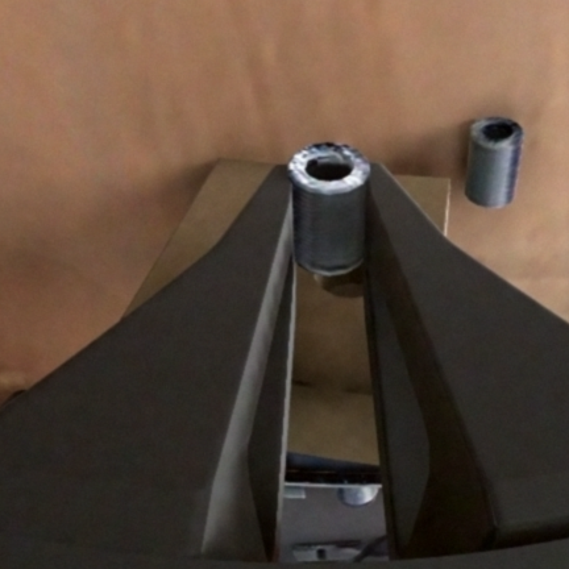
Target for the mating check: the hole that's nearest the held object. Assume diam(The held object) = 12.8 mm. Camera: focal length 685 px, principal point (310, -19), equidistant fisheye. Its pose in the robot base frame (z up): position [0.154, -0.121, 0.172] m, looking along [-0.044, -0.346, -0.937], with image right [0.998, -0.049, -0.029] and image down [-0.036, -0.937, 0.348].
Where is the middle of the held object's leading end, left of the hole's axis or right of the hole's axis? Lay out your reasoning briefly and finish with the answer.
Leading end at (328, 250), hole at (351, 271)
Gap along the axis ≈ 16.1 mm
Pushed straight in, it lands at (331, 313)
Its miss has a component of 21.3 px left
Scale that way ≈ 5.34 px/mm
Offset = 21.3 / 5.34 = 4.0 mm
Answer: left
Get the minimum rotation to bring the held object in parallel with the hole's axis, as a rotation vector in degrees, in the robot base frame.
[-3, 0, 2]
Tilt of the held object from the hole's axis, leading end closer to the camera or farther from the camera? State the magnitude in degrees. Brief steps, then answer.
Leading end at (328, 250)
10 mm back along its center line: (328, 206)
If it were straight, that would be at (326, 204)
The difference has a component of 1.8 px closer to the camera
At about 3.9 px/mm, that's 1.8 / 3.9 = 0.5 mm
Its rear end leans asin(0.5 / 10) = 3° that way, so its leading end points farther from the camera
Answer: farther, 3°
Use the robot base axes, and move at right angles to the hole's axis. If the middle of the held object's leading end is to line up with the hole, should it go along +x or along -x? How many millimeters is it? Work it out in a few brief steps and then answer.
Move right ≈ 4.0 mm, along [1.00, 0.00, -0.02]
Move farther from the camera ≈ 11.1 mm, along [-0.02, 0.00, -1.00]
x: 4.0 × 1.0 + 11.1 × -0.02 = 3.8 mm
Answer: +x, 3.8 mm
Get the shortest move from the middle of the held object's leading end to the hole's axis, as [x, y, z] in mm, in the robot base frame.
[3.8, 0.0, -11.1]
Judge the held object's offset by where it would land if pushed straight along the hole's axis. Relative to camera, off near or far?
Near
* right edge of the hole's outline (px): (389, 269)
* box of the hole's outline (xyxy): [314, 246, 389, 297]
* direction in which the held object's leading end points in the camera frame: [0.02, 0.92, 0.39]
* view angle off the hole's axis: 45°
